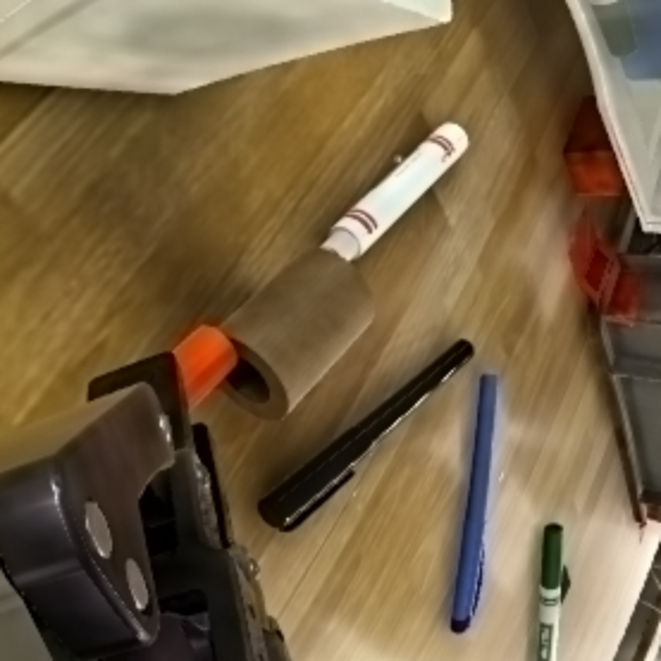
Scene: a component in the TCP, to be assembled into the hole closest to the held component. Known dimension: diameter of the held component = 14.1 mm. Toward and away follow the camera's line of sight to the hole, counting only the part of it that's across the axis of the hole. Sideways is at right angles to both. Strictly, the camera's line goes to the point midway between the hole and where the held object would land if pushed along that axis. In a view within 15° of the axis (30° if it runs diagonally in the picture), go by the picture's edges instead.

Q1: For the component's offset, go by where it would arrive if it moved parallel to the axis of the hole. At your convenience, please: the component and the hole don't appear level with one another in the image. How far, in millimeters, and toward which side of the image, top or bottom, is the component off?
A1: Toward the top, 11.2 mm
